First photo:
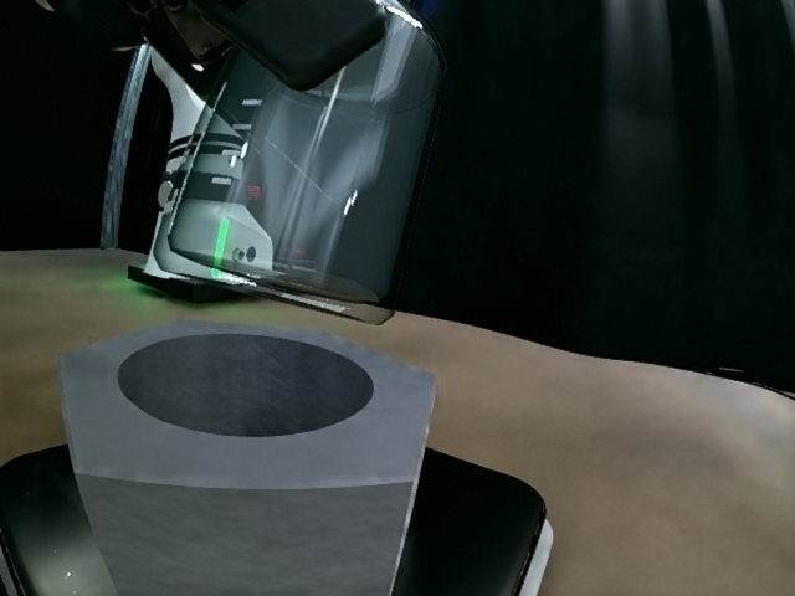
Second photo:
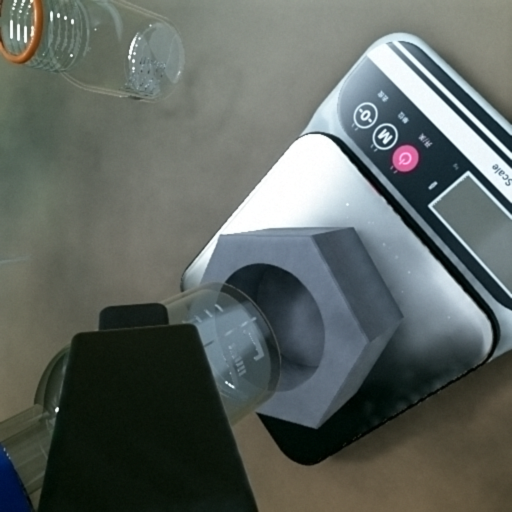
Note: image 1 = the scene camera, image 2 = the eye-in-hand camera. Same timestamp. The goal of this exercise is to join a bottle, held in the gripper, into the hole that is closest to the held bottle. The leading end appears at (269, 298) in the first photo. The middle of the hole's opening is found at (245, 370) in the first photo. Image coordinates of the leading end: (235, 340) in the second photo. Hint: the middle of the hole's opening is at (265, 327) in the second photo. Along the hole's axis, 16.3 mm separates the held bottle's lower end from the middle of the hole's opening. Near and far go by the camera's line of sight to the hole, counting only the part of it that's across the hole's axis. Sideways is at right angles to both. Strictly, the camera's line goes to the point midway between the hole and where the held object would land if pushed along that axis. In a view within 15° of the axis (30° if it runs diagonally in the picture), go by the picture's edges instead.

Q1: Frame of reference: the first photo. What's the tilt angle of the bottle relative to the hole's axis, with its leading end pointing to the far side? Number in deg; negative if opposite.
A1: -10
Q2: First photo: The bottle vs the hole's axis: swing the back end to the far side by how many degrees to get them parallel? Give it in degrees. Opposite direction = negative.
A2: -10
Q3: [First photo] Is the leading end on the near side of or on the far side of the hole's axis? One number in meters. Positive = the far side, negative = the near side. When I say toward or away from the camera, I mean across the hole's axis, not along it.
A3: +0.0019
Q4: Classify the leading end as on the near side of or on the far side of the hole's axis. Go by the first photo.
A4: far side
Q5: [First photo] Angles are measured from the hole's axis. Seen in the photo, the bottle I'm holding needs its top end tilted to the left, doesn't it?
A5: Yes
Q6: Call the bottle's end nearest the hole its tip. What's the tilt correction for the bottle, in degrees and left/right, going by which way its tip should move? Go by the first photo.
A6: 10° right
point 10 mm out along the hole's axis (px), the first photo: (247, 327)
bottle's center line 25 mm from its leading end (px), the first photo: (299, 191)
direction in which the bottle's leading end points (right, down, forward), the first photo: [-0.23, 0.97, -0.08]
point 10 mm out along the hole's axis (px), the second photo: (252, 333)
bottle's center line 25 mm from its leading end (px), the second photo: (189, 367)
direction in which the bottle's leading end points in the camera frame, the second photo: [0.68, -0.29, 0.67]
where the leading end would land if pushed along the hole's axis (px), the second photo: (257, 330)
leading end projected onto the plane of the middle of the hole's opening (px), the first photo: (265, 368)
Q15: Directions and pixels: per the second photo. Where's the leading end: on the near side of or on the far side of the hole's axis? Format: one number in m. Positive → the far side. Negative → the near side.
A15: +0.0049
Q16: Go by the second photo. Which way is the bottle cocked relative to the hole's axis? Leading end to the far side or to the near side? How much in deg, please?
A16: 13° to the near side
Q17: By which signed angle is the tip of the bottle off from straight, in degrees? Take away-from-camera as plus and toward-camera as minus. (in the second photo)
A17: -13°
